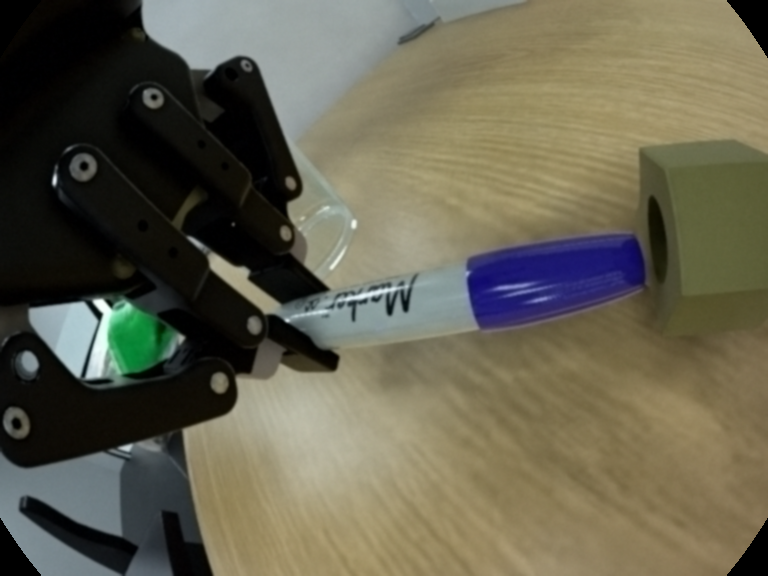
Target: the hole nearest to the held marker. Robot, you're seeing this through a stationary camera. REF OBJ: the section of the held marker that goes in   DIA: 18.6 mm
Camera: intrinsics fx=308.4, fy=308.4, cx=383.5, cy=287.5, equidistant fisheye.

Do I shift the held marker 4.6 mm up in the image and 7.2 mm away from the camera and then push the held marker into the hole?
No. That move goes the wrong way. Swing the held marker's tail end 6 deg up in the image and 10 deg away from the camera, pivoting on its leading end. Move the held marker 4.6 mm up in the image and 7.2 mm towards the camera. Then slide it straight in.
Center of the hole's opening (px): (657, 239)
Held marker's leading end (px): (635, 261)
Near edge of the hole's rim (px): (666, 237)
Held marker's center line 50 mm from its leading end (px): (458, 297)
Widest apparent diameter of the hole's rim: 90 px
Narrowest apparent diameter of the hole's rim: 17 px
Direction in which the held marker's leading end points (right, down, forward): [0.85, -0.19, -0.49]
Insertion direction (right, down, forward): [0.78, -0.07, -0.63]
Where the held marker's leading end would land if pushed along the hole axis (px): (653, 259)
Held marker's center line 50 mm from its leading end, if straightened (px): (465, 276)
